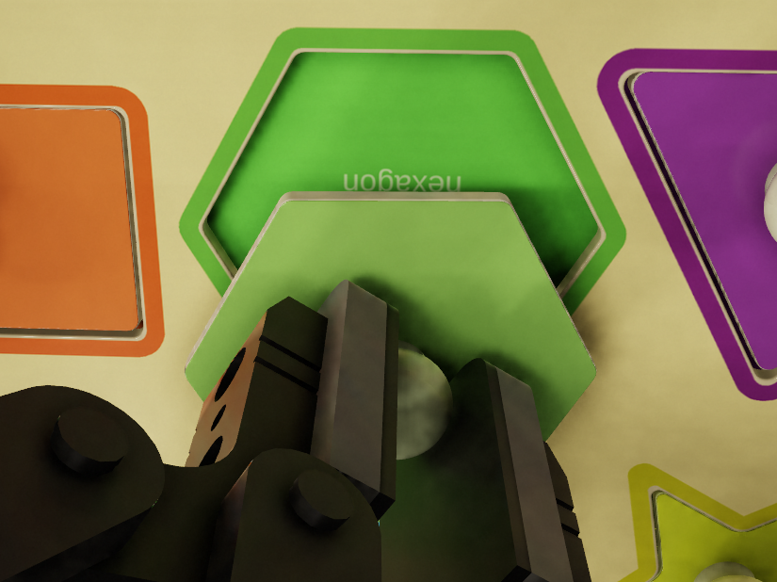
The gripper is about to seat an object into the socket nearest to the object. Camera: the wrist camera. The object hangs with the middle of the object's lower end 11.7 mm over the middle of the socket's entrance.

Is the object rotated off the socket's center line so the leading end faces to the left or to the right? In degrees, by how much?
Left, 4°
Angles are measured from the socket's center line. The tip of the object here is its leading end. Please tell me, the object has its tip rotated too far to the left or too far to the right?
Too far to the left.
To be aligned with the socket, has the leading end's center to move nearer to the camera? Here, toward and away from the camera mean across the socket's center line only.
Yes
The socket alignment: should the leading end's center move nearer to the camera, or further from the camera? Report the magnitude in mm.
Nearer, 12.9 mm
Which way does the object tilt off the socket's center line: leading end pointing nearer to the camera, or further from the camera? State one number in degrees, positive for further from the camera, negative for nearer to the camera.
-1
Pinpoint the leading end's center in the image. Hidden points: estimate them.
(390, 361)
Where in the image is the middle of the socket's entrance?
(401, 231)
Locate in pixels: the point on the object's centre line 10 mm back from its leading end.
(394, 400)
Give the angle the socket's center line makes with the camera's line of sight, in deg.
19°
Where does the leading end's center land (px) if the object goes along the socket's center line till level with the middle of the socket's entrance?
(392, 323)
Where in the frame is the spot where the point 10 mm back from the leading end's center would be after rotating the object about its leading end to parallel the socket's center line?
(388, 398)
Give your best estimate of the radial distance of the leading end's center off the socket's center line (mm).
12.9 mm
